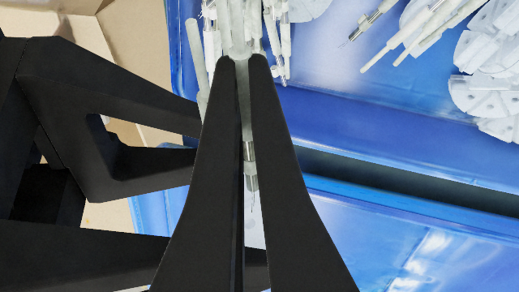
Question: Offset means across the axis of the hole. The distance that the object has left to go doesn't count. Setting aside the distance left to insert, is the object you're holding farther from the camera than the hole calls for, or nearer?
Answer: Farther
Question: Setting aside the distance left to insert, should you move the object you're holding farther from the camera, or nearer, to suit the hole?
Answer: Nearer
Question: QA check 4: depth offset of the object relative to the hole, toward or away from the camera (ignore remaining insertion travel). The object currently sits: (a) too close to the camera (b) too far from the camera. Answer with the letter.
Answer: b
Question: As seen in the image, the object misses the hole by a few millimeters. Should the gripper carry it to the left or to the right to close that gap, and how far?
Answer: To the left, 1.7 mm
